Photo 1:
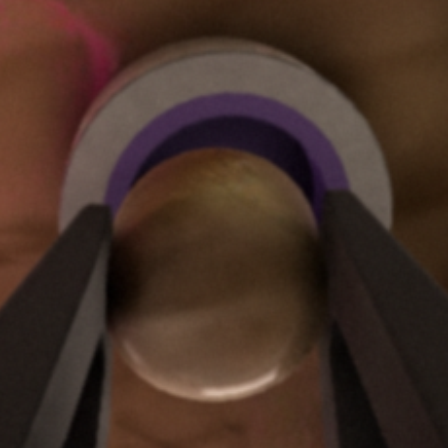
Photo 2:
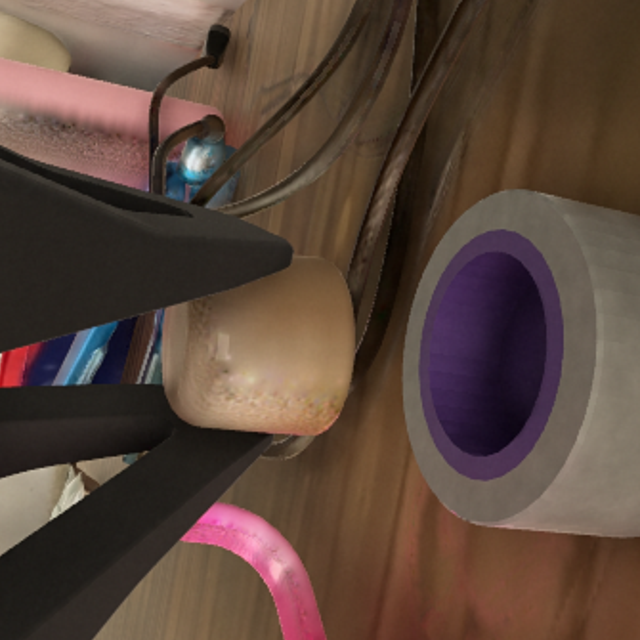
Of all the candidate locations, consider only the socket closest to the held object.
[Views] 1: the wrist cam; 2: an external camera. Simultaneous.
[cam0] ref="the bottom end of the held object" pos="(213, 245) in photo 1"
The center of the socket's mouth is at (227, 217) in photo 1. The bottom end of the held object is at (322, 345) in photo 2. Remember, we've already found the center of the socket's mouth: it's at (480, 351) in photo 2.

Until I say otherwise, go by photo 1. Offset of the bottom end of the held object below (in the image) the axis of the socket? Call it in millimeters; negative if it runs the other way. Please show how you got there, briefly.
Leading end at (213, 245), socket at (227, 217)
Gap along the axis ≈ 24.4 mm
Pushed straight in, it lands at (201, 200)
Its miss has a component of 18.1 px up in the image
Scale that way ≈ 6.38 px/mm
Offset = 18.1 / 6.38 = 2.8 mm
Final answer: -2.8
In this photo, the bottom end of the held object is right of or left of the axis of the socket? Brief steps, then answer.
Leading end at (213, 245), socket at (227, 217)
Gap along the axis ≈ 24.4 mm
Pushed straight in, it lands at (201, 200)
Its miss has a component of 26.1 px left
Scale that way ≈ 6.64 px/mm
Offset = 26.1 / 6.64 = 3.9 mm
Final answer: Left
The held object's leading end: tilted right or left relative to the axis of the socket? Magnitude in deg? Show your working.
Leading end at (213, 245)
20 mm back along its center line: (215, 305)
If it were straight, that would be at (227, 297)
The difference has a component of 11.7 px left
At about 9.29 px/mm, that's 11.7 / 9.29 = 1.3 mm
Its tail end leans asin(1.3 / 20) = 4° that way, so its leading end points right
Final answer: 4° right
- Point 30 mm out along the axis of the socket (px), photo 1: (249, 279)
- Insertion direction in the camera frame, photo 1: [-0.06, -0.01, 1.00]
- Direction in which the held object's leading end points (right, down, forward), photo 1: [0.00, -0.05, 1.00]
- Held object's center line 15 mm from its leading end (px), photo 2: (226, 339)
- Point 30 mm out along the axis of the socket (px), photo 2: (299, 323)
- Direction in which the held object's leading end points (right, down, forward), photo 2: [0.95, 0.10, 0.30]
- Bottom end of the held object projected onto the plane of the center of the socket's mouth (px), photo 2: (464, 366)
